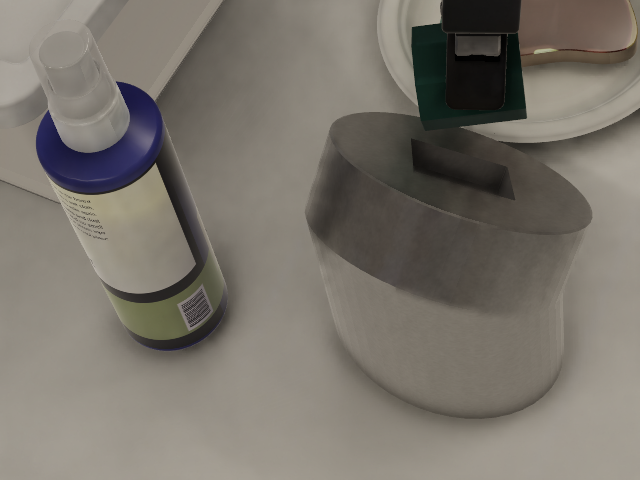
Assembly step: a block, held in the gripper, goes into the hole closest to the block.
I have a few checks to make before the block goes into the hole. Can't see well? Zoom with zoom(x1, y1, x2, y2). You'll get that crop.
zoom(360, 50, 560, 250)
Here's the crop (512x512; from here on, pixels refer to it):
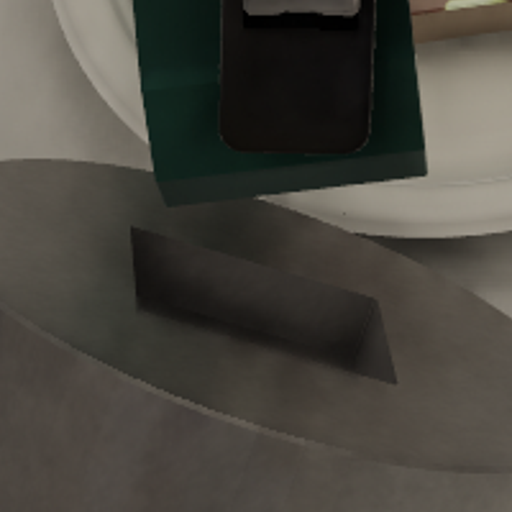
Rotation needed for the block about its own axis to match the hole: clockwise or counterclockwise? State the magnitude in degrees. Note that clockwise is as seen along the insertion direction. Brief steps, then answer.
Across its leading end, its midline runs from (164, 181) to (426, 150)
Matched to the hole, that would run from (164, 182) to (425, 149)
So it's rolled about 1° clockwise
Answer: 1° counterclockwise
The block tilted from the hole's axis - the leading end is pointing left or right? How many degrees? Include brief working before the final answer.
Leading end at (294, 166)
10 mm back along its center line: (287, 110)
If it were straight, that would be at (316, 106)
The difference has a component of 25.9 px left
At about 6.53 px/mm, that's 25.9 / 6.53 = 4.0 mm
Its rear end leans asin(4.0 / 10) = 24° that way, so its leading end points right
Answer: 24° right
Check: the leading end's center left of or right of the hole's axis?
left
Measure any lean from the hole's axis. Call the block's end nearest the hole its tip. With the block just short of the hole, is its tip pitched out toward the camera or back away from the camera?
Back away from the camera
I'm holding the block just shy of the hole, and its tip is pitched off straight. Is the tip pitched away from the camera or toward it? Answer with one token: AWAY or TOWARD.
AWAY
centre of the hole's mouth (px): (260, 303)
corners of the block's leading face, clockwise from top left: (164, 151), (422, 120), (429, 181), (164, 212)
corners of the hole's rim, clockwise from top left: (130, 225), (377, 298), (398, 386), (137, 309)
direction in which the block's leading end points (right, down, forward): [0.17, 0.82, 0.55]
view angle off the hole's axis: 72°
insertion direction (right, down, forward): [-0.29, 0.88, 0.38]
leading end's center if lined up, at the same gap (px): (306, 175)
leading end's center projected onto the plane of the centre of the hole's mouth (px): (249, 293)
